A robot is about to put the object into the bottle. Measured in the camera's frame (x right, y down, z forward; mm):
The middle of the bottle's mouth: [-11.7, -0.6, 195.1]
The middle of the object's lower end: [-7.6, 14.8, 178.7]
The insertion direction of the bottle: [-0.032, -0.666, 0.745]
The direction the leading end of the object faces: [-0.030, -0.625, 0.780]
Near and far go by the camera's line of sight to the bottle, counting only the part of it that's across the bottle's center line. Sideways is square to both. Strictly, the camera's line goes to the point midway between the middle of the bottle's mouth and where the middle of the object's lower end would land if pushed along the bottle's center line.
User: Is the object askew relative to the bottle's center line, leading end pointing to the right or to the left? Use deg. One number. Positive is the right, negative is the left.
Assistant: +0.2
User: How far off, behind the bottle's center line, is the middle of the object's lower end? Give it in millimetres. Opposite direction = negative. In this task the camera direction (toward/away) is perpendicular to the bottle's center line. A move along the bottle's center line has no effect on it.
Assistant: +0.4
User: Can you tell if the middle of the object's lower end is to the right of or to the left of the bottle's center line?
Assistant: Right
